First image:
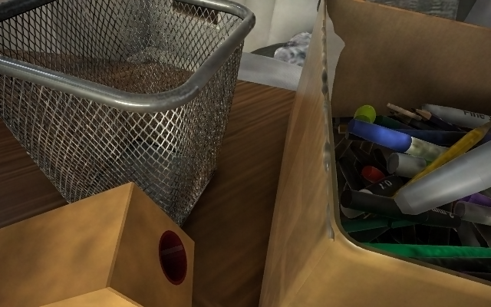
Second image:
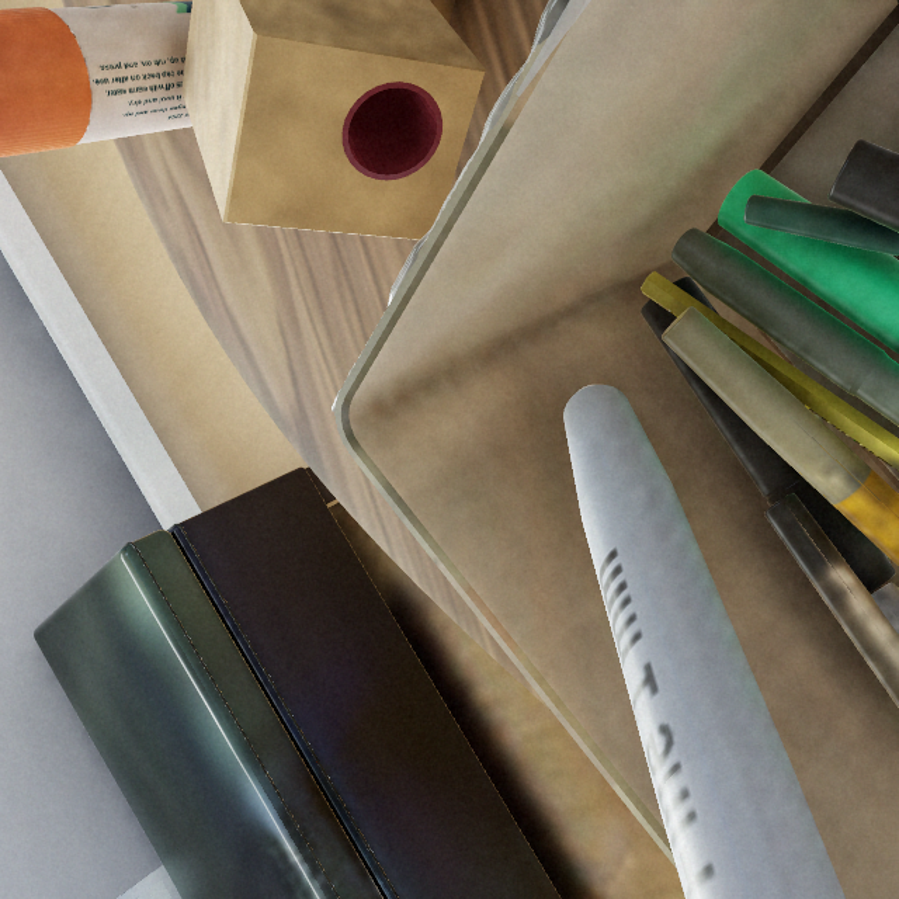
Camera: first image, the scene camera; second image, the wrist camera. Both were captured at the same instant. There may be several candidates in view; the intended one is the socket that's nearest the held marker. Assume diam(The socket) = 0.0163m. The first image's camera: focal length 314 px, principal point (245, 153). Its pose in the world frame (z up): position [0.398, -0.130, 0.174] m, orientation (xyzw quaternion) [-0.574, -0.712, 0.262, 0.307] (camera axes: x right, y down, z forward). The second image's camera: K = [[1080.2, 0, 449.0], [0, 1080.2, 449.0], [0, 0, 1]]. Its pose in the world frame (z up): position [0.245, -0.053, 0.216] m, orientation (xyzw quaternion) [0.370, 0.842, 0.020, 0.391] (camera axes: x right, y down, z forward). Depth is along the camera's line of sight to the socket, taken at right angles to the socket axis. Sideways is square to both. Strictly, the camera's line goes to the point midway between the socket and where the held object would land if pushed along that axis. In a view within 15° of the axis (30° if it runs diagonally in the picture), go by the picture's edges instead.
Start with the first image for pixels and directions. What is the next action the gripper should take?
Tilt the held marker's back end 9° down in the image and 10° away from the camera, pivoting on its leading end. Shift the held marker 4.2 mm up in the image and 5.2 mm toward the camera. Then slide it straight in.
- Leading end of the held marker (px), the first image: (398, 206)
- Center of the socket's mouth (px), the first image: (173, 256)
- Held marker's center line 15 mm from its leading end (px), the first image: (447, 183)
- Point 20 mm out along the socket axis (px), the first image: (226, 241)
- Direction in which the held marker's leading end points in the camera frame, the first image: [-0.80, 0.50, 0.32]
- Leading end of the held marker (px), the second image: (591, 399)
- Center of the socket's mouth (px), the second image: (392, 132)
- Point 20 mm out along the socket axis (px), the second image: (425, 186)
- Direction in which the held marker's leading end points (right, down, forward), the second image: [-0.09, -0.60, 0.80]
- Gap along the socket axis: 75.4 mm
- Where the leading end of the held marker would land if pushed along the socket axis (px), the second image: (426, 141)
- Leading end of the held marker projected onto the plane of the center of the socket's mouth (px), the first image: (183, 266)
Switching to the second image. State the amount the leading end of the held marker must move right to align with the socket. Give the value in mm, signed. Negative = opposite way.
-4.2
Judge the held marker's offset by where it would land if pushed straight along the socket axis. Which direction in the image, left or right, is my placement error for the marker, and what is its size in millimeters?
Right, 4.2 mm
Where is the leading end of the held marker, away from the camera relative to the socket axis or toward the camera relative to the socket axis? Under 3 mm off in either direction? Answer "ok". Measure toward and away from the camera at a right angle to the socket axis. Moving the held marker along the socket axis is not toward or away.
Away
